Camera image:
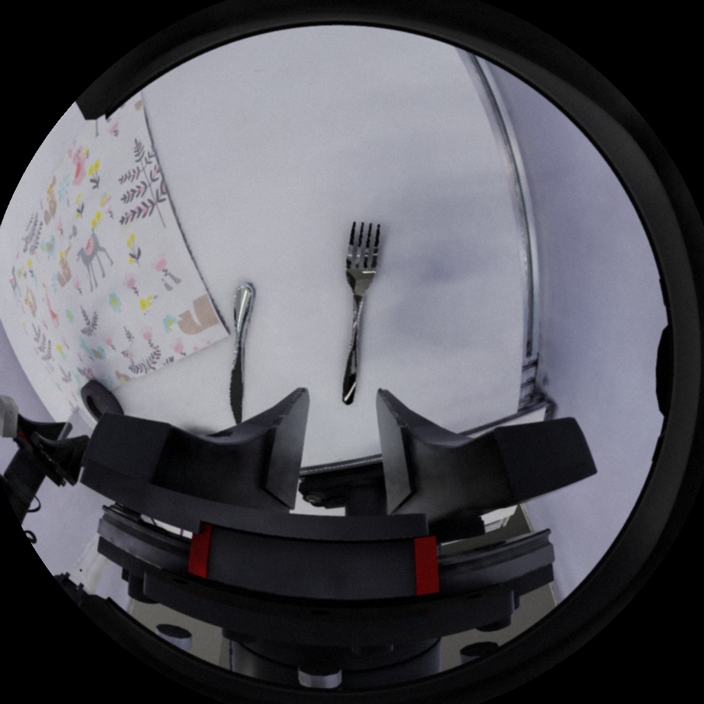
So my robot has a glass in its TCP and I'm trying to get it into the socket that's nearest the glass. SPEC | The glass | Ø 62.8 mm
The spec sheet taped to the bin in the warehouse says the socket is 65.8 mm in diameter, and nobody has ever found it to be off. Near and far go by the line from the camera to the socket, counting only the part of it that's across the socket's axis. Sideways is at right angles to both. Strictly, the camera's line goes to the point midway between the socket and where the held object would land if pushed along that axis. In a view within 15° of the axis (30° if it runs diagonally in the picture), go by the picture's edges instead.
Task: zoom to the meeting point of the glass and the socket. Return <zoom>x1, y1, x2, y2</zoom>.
<zoom>50, 360, 150, 460</zoom>
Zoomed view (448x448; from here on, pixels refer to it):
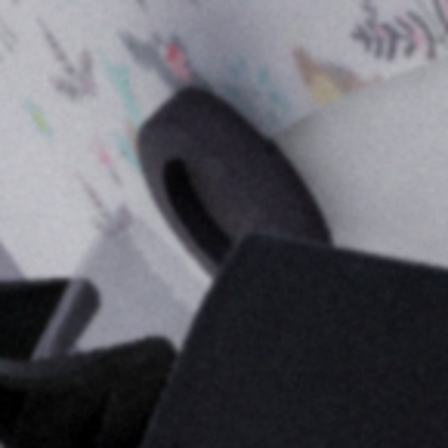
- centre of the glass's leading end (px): (171, 269)
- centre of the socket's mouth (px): (215, 226)
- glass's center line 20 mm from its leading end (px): (142, 306)
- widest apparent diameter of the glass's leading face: 163 px
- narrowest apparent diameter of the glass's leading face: 29 px
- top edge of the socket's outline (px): (164, 162)
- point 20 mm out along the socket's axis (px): (187, 258)
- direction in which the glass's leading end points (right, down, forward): [0.10, -0.56, 0.82]
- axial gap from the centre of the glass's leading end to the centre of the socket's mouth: 31.5 mm
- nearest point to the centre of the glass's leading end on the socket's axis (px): (171, 278)
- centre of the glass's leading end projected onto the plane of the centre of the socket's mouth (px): (216, 217)
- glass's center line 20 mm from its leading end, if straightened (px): (142, 304)
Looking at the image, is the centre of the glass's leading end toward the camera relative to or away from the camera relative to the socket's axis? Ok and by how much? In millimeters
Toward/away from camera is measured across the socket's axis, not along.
Can't tell exactly from this view: somewhere between 16.0 mm toward and 0.0 mm. A closer look or another angle would help.
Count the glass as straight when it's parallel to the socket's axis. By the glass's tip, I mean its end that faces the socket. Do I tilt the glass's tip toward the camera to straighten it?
No.
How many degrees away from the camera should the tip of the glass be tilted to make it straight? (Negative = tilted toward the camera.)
7.3°
